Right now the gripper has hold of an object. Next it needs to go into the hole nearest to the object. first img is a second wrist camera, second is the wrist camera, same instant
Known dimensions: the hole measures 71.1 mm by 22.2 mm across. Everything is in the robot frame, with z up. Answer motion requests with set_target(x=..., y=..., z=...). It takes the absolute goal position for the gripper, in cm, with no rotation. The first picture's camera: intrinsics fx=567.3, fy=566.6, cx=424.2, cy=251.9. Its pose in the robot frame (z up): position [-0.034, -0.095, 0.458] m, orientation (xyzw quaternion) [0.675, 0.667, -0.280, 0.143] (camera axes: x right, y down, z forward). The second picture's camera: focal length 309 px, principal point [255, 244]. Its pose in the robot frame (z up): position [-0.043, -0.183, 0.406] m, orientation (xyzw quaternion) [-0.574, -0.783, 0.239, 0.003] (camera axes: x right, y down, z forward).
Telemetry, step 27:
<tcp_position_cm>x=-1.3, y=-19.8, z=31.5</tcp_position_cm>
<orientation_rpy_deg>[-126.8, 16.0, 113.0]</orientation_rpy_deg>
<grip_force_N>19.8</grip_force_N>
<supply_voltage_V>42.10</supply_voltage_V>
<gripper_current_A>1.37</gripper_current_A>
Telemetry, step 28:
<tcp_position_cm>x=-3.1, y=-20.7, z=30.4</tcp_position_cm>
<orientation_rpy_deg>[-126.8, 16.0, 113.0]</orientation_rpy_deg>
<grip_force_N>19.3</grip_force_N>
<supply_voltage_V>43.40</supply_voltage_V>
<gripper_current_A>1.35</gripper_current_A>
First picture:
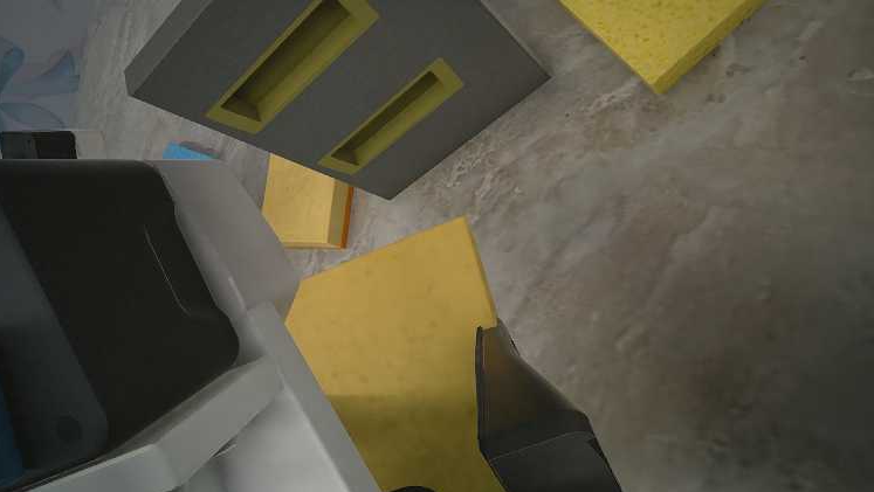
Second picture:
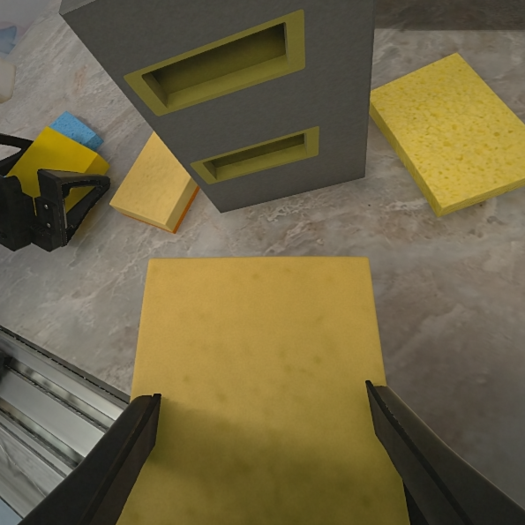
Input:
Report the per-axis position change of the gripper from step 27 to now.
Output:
x=-1.8, y=-0.9, z=-1.1
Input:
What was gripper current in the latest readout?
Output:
1.35 A
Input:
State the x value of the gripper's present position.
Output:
-3.1 cm
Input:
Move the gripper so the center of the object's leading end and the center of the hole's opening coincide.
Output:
set_target(x=-11.9, y=-26.1, z=30.6)
